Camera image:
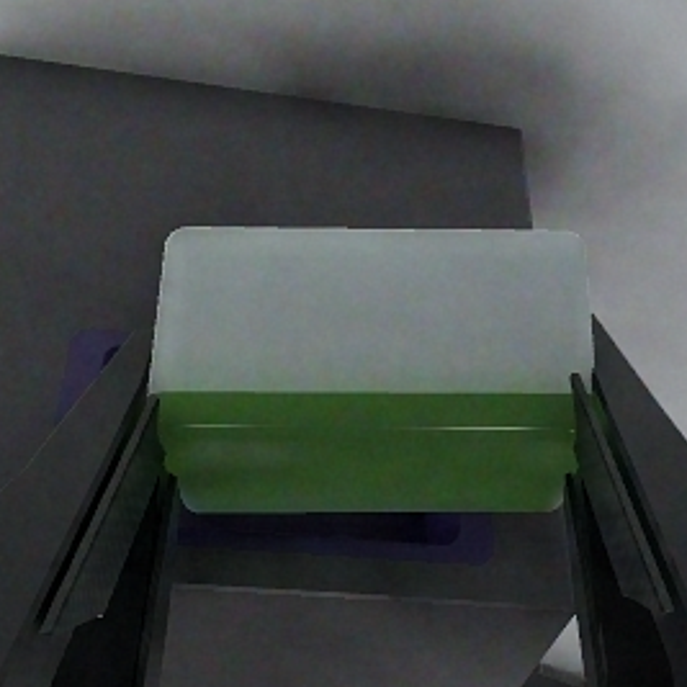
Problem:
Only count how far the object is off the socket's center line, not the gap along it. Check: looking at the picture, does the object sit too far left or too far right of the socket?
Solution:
Too far right
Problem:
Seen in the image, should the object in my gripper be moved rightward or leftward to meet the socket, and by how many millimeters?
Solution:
Leftward, 12.1 mm
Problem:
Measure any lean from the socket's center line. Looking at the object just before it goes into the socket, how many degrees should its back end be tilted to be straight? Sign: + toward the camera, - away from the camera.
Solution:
-16°
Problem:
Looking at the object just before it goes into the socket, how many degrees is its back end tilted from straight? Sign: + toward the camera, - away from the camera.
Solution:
+16°
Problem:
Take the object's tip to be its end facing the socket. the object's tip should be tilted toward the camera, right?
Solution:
yes
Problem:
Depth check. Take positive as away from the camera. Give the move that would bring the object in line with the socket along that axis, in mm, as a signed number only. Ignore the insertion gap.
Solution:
-3.3
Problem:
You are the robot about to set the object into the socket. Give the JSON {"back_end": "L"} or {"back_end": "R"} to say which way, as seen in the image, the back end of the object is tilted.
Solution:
{"back_end": "L"}
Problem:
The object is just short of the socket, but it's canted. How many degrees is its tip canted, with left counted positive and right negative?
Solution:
-8°
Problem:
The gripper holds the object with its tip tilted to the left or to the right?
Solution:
The tip is tilted to the right.
